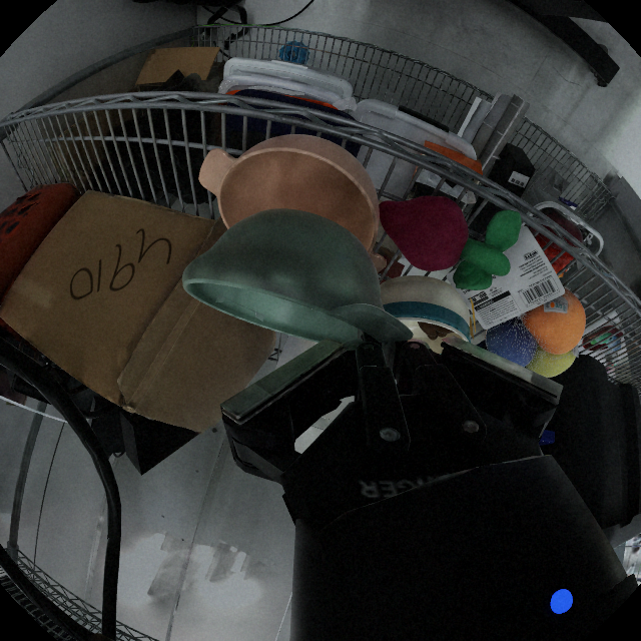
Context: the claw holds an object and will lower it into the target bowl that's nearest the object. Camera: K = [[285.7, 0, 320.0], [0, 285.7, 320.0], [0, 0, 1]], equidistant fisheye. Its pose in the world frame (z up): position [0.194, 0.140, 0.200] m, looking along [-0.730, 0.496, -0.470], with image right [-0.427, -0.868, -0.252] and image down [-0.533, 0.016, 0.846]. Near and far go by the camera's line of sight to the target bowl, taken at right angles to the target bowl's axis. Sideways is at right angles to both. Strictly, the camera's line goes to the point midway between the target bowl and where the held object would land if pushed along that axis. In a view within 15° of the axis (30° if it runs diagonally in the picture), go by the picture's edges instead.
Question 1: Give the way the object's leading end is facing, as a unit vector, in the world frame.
[0.26, -0.16, -0.95]
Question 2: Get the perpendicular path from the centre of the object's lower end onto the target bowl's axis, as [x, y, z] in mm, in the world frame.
[0.4, 20.1, 0.0]
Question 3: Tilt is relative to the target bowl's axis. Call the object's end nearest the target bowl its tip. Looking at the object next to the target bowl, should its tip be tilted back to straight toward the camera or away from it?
Its tip should be tilted back away from the camera.
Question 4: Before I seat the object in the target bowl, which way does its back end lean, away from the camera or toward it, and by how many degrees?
Away from the camera, by 17 degrees.
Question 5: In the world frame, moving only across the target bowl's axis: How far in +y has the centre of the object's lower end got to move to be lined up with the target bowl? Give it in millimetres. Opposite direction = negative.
20
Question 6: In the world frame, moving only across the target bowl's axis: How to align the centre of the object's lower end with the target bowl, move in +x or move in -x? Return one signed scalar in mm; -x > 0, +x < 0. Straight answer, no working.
0
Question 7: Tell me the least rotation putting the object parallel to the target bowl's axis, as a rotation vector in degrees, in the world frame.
[9, 15, 0]
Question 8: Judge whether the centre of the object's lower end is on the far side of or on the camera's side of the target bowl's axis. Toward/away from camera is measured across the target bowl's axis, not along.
camera's side
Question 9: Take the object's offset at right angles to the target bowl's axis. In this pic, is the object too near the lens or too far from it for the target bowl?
Too near
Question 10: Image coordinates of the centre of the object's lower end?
(306, 243)
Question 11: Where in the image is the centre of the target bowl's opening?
(292, 222)
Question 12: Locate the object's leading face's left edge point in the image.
(246, 223)
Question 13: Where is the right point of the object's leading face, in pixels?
(363, 265)
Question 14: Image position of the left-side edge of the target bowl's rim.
(220, 194)
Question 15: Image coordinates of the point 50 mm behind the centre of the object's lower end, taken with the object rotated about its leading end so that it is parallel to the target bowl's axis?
(279, 310)
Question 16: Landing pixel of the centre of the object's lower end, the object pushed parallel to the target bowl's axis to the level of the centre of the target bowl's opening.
(317, 217)
